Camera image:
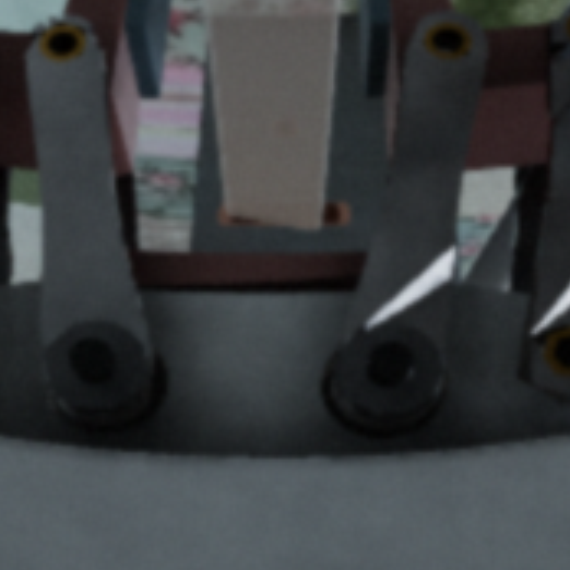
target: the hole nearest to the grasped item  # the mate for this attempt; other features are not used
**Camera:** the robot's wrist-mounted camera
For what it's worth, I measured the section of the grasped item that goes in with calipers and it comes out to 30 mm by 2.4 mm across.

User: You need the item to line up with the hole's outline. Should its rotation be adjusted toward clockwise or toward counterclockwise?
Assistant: It should be adjusted toward counterclockwise.

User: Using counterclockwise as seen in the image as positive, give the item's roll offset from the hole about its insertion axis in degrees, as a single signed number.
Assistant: -12

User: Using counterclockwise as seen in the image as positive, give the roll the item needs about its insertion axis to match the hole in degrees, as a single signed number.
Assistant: 12

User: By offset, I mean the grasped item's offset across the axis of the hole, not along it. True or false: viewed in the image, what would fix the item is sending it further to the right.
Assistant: True

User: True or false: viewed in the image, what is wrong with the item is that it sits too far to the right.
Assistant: False

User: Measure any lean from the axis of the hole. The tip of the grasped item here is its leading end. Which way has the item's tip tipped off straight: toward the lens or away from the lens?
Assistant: Toward the lens, by 5°.

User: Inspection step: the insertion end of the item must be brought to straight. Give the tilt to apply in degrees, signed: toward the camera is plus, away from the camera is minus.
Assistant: -5°

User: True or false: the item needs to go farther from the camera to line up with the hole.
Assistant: True
